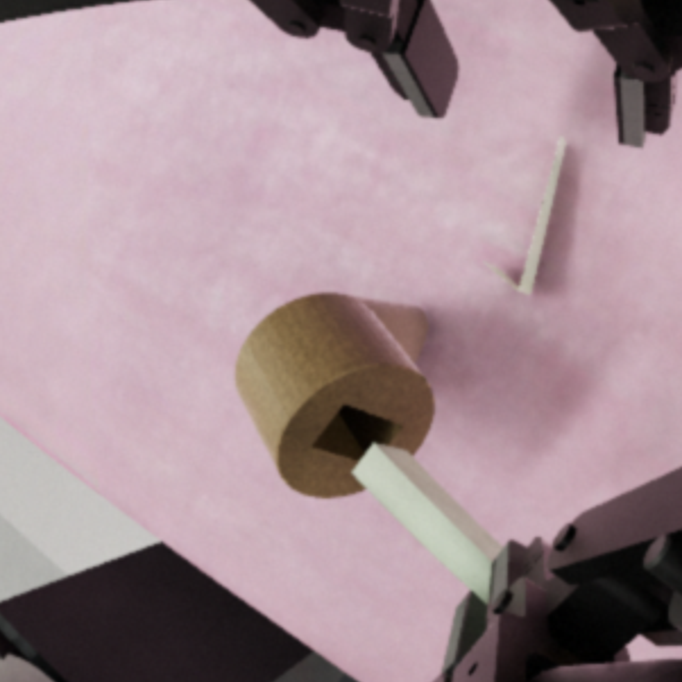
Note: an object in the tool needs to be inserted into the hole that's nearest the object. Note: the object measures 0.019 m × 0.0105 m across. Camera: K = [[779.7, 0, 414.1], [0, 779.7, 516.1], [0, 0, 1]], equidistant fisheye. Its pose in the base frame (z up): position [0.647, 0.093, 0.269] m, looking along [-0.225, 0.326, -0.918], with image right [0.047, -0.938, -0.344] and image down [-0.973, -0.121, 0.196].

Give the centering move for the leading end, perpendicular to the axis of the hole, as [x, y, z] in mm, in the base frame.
[-4.8, 0.4, -4.7]

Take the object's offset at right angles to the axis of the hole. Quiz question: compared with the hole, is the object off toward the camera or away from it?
Toward it

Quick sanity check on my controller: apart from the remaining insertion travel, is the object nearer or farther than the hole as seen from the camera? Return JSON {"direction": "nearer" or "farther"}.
{"direction": "nearer"}

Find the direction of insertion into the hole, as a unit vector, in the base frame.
[0.54, 0.69, -0.48]

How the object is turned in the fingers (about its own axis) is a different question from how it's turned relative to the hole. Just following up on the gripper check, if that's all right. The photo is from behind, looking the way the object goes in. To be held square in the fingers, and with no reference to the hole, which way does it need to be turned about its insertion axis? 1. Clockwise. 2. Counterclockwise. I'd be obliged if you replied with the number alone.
2

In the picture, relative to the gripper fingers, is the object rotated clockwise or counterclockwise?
It's rotated clockwise.

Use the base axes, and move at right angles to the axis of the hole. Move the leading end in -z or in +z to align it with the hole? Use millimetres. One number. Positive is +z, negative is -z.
-5

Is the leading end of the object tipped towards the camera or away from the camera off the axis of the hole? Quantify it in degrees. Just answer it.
12.6° towards

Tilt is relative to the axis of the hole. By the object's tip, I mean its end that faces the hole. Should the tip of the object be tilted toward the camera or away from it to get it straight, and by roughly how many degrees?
Away from the camera, 12.6°
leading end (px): (379, 461)
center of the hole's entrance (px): (358, 435)
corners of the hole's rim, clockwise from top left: (344, 403), (403, 425), (371, 464), (311, 446)
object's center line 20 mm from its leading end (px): (432, 510)
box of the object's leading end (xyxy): [351, 442, 406, 478]
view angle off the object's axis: 65.4°
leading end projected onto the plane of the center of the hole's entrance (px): (353, 420)
